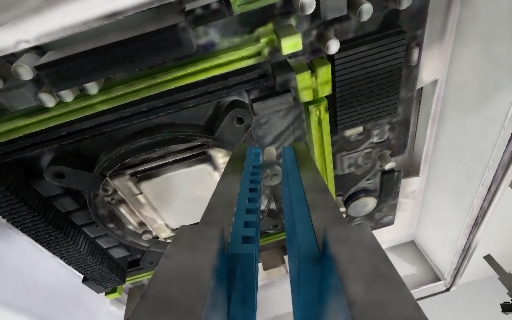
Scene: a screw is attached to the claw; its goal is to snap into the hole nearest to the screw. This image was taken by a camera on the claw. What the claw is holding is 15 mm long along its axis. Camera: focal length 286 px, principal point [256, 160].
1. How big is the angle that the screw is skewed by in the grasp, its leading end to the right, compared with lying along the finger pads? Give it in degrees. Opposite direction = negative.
0.2

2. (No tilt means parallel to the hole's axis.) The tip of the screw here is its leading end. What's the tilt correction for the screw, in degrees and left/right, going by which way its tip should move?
9.4° left

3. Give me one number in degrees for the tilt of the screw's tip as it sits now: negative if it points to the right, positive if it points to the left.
-9.4°

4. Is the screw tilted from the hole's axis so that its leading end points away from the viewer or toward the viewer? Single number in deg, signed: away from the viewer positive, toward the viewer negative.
12.4

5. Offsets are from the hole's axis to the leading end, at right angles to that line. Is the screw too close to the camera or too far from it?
Too close

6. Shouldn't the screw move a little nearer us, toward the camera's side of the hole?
No
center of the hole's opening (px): [239, 121]
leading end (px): [270, 151]
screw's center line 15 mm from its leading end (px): [270, 175]
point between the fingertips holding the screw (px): [270, 169]
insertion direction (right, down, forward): [-0.17, -0.64, 0.75]
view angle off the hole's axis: 33.6°
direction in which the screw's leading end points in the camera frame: [0.04, -0.51, 0.86]
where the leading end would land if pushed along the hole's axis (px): [257, 114]
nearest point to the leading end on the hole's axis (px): [248, 159]
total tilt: 15.6°
